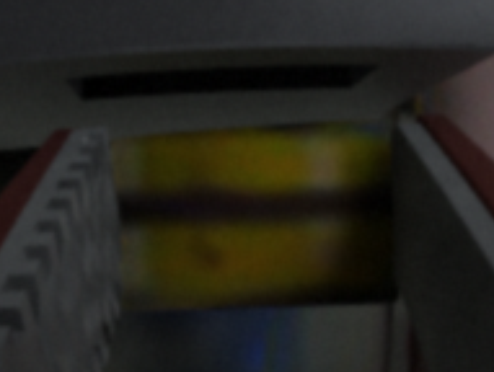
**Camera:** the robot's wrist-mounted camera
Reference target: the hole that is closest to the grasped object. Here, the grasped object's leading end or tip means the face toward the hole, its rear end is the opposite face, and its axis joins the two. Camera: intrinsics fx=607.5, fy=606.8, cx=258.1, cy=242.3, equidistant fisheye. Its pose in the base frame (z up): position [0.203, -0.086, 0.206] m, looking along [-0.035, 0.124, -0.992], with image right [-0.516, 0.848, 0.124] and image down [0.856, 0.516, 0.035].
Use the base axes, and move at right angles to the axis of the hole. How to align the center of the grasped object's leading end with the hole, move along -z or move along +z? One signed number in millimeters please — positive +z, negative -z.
-0.4
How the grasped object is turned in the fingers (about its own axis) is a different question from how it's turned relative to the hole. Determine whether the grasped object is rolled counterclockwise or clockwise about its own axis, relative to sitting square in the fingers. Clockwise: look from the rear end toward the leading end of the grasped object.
Counterclockwise
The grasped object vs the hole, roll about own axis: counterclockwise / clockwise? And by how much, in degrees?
Counterclockwise, 8.8 degrees
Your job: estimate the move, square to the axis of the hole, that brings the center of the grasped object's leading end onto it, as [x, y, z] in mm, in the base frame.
[1.9, -2.7, -0.4]
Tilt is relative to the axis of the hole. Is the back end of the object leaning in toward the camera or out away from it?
away
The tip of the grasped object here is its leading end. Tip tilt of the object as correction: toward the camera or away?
As correction, the tip should be tilted 2.7° away from the camera.
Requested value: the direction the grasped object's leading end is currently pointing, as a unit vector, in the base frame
[-0.81, -0.58, 0.05]
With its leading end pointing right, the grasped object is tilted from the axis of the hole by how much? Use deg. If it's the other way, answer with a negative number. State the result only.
-0.5
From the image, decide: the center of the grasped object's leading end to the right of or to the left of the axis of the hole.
Right
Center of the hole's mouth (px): [221, 80]
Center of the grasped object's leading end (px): [250, 130]
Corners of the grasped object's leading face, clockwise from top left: [107, 138], [391, 117], [377, 126], [127, 143]
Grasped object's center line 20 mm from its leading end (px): [260, 284]
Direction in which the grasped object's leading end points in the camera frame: [-0.07, -0.99, -0.09]
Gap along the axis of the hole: 6.8 mm
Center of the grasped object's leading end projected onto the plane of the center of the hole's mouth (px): [247, 78]
